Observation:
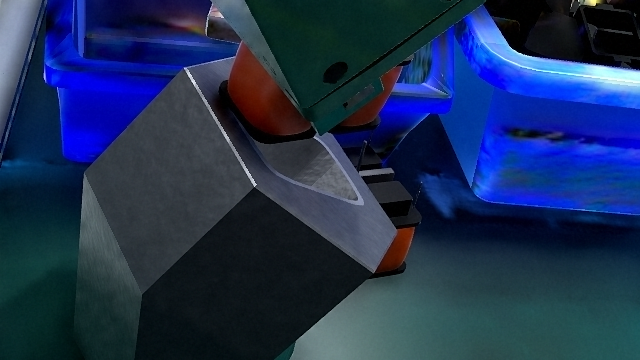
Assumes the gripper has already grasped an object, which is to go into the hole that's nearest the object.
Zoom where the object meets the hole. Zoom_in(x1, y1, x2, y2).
zoom_in(110, 0, 390, 280)
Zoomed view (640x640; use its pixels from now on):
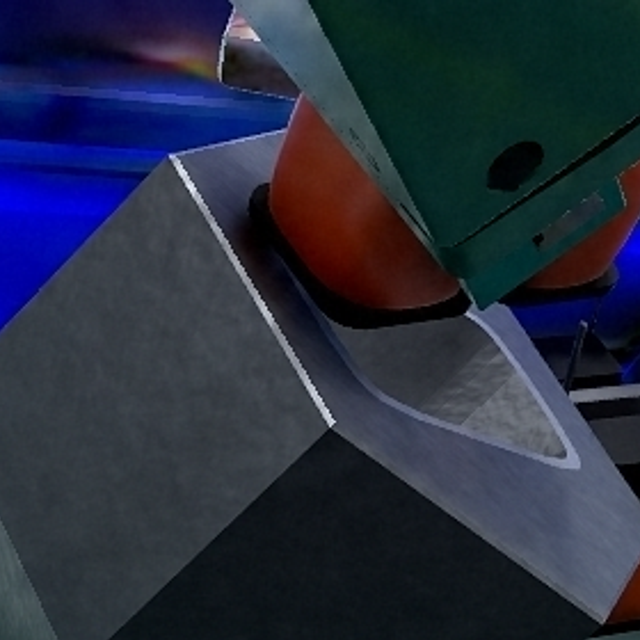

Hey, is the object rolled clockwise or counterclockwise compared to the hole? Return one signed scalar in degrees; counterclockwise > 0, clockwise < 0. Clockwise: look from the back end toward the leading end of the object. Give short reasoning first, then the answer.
Across its leading end, its midline runs from x=385, y=182 to x=490, y=312
Matched to the hole, that would run from x=387, y=182 to x=488, y=312
So it's rolled about 1° counterclockwise
Final answer: 1

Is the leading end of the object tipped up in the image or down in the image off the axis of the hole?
down

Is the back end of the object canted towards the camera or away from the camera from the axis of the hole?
towards

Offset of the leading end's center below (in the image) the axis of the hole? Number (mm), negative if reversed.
-11.2

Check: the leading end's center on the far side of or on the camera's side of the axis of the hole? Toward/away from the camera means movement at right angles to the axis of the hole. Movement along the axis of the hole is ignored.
camera's side

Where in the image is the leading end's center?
x=436, y=245

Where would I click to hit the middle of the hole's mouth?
x=434, y=354

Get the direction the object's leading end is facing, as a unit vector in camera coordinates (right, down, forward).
[-0.35, 0.72, 0.60]

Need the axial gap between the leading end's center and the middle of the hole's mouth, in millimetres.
12.4 mm

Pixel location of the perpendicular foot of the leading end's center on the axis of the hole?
x=492, y=299

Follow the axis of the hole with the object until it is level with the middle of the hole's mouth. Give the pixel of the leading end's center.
x=377, y=302

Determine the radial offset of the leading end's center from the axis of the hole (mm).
11.5 mm
